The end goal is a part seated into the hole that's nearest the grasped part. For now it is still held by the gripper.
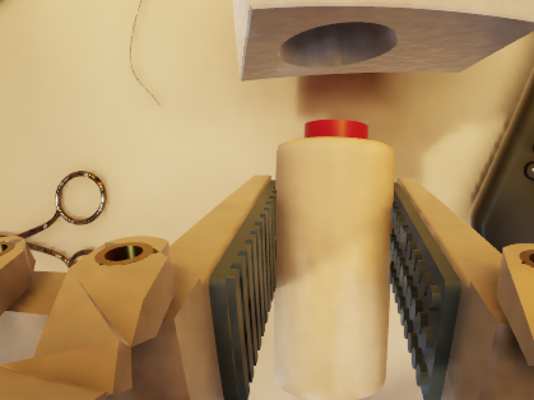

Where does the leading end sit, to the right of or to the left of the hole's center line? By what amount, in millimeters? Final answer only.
Left, 3.0 mm

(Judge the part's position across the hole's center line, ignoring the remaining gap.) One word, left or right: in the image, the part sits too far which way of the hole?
left

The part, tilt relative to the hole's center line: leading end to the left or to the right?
Right

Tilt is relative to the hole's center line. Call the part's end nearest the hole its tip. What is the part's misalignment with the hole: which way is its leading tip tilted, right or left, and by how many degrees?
Right, 9 degrees

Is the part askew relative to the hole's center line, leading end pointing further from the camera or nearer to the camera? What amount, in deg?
Further, 1°

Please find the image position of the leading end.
(336, 126)

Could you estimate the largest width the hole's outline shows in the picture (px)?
122 px

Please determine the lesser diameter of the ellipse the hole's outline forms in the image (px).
42 px

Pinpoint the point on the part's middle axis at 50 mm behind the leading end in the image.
(330, 352)

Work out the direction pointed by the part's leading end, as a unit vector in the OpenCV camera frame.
[0.03, -0.99, -0.10]

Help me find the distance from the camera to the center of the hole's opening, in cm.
9.8 cm

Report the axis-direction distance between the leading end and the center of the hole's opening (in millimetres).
17.7 mm

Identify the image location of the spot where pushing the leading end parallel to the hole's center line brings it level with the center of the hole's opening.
(325, 51)

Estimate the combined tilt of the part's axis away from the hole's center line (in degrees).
9°
